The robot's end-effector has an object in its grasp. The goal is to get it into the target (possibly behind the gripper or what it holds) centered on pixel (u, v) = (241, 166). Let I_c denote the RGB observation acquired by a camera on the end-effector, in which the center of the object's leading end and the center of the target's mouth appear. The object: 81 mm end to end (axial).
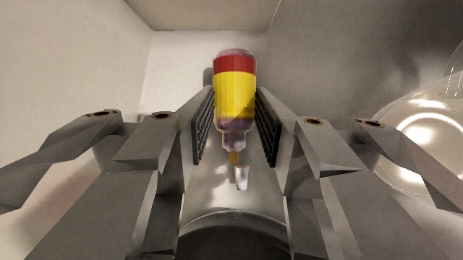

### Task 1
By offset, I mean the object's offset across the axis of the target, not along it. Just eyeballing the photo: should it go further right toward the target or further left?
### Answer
It should go further right.
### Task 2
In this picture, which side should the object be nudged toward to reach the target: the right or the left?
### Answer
It should be nudged toward the right.
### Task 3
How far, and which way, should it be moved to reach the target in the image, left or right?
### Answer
5.7 mm right
